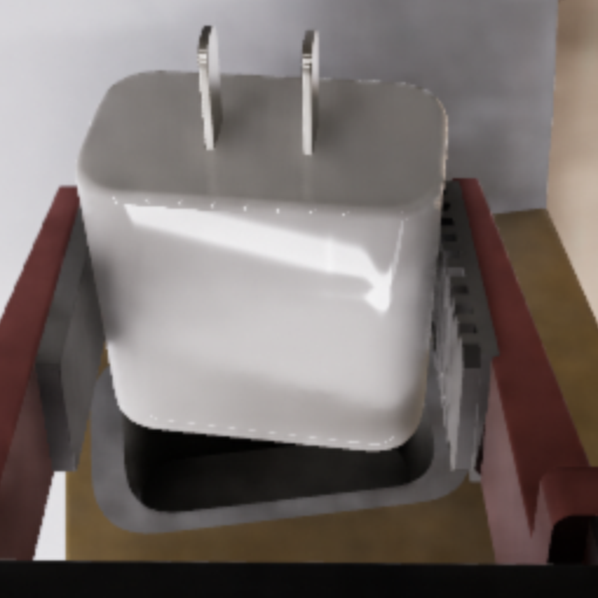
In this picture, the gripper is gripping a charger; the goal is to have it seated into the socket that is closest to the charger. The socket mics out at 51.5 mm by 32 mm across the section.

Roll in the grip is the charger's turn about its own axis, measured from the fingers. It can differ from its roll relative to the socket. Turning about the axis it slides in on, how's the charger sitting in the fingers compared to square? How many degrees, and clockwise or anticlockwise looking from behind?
7.7 degrees clockwise
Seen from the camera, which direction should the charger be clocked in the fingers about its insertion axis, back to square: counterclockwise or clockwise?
counterclockwise
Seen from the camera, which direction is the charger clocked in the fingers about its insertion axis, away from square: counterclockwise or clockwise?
clockwise
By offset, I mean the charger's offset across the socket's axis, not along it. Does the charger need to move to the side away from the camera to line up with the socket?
Yes
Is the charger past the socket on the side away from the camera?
No
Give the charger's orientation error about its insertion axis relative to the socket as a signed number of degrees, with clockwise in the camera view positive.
15.4°
